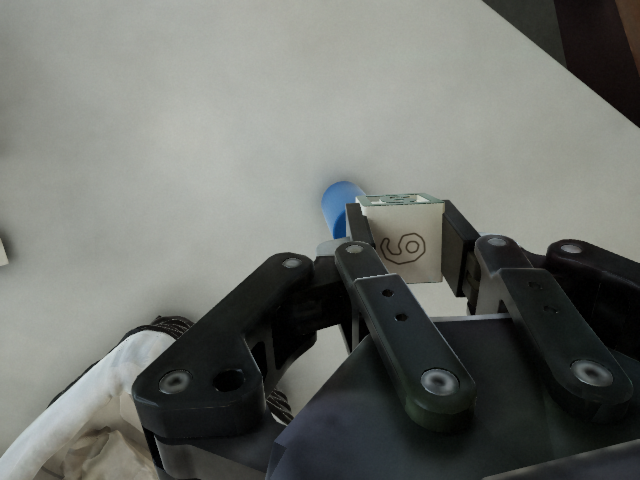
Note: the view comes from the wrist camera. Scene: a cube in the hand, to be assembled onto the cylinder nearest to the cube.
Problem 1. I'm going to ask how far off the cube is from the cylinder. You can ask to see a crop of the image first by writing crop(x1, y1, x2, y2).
crop(250, 130, 440, 320)
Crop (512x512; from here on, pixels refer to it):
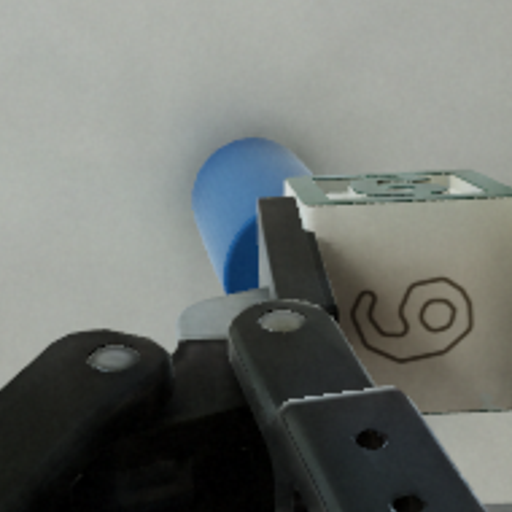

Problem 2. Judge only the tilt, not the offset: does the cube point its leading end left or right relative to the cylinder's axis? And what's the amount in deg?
right, 5°

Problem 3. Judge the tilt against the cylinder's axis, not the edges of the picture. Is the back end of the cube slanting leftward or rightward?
It slants leftward.

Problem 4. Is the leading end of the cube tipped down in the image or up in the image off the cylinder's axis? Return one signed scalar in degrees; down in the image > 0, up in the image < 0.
+6

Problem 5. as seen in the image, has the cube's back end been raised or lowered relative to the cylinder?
it's been raised.

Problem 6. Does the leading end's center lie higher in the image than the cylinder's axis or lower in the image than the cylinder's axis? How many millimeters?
higher, 11.8 mm

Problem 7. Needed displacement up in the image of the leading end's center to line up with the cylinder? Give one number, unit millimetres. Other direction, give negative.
-11.8

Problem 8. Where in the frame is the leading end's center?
(376, 265)

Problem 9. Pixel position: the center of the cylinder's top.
(298, 273)

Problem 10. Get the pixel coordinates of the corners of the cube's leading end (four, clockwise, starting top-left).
(282, 176), (470, 168), (467, 351), (286, 359)

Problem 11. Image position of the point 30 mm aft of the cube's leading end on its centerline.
(416, 310)

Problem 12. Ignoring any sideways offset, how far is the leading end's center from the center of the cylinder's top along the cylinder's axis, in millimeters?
32.4 mm

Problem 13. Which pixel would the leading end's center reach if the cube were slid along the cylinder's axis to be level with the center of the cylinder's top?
(331, 212)

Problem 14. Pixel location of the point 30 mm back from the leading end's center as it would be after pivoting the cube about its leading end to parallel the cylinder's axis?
(434, 333)

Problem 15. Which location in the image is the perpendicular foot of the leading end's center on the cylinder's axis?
(337, 335)
